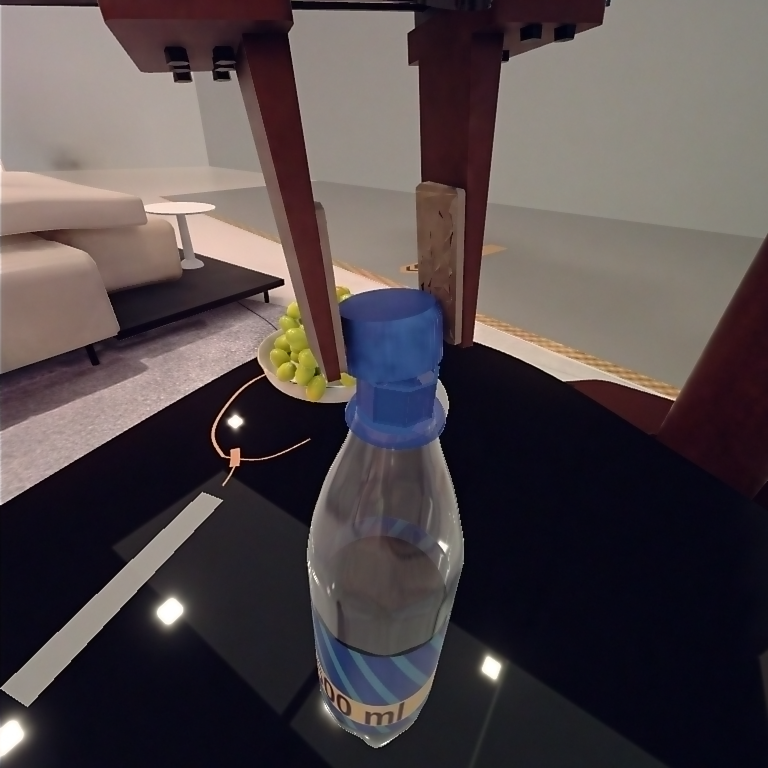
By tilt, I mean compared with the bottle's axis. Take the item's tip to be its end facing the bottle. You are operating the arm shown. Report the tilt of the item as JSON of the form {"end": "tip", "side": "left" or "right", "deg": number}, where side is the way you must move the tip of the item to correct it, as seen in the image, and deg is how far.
{"end": "tip", "side": "left", "deg": 8}
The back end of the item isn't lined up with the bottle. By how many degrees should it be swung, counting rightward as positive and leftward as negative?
+8°
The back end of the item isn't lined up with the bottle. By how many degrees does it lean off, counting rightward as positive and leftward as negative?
-8°
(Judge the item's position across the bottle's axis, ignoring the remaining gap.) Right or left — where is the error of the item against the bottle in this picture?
Left
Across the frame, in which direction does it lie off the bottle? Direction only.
left
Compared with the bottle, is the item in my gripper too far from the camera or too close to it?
It's too far from the camera.
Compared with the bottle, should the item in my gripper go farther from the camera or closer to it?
It should go closer to the camera.
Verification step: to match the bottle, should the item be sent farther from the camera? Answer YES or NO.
NO
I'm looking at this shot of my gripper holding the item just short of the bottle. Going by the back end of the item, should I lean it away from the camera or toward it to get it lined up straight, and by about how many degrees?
Toward the camera, 2°
